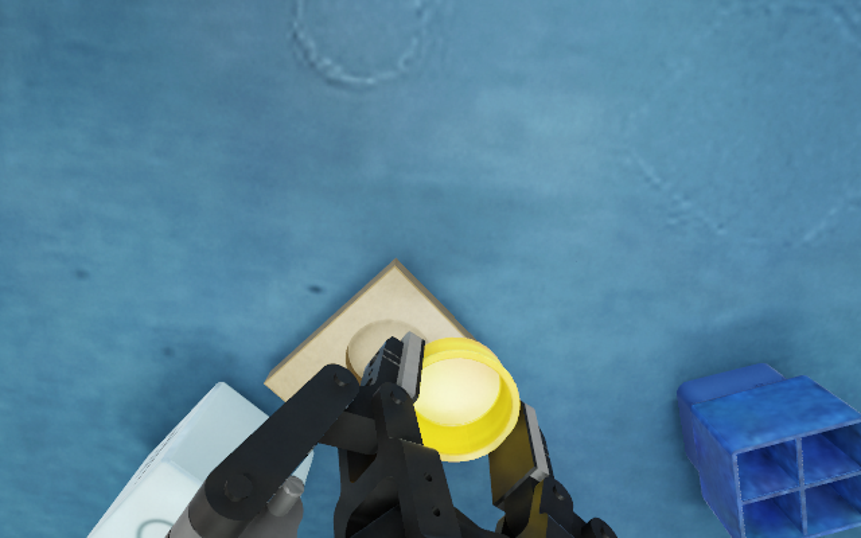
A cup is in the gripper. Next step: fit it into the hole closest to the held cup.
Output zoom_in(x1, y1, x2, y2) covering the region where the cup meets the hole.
zoom_in(320, 150, 650, 480)
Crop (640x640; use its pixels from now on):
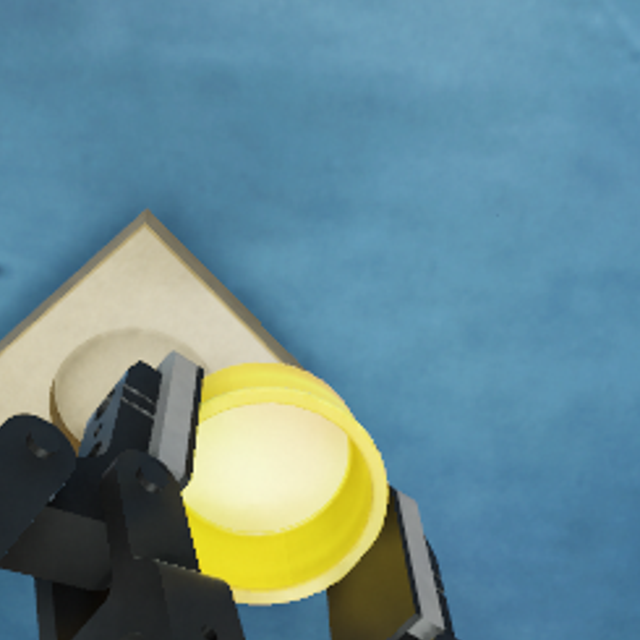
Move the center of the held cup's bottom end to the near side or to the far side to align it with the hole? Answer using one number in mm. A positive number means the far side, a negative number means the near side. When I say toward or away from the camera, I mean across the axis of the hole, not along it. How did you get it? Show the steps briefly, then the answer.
Leading end at (258, 450), hole at (134, 406)
Gap along the axis ≈ 62.6 mm
Pushed straight in, it lands at (244, 331)
Its miss has a component of 76.1 px to the near side
Scale that way ≈ 3.39 px/mm
Offset = 76.1 / 3.39 = 22.4 mm
Answer: 22.4
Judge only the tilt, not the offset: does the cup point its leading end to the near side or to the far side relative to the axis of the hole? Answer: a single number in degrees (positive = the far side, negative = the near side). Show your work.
If it were straight, the cup would be seen about 30° from end-on
It's seen about 30° from end-on
Its tail end leans 30 - 30 = 0°
Answer: 0
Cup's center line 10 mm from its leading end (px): (261, 476)
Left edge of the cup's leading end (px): (157, 450)
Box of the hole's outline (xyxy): [49, 327, 219, 481]
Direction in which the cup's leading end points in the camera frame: [-0.02, -0.30, 0.95]
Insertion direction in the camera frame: [-0.02, -0.30, 0.95]
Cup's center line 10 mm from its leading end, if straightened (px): (261, 476)
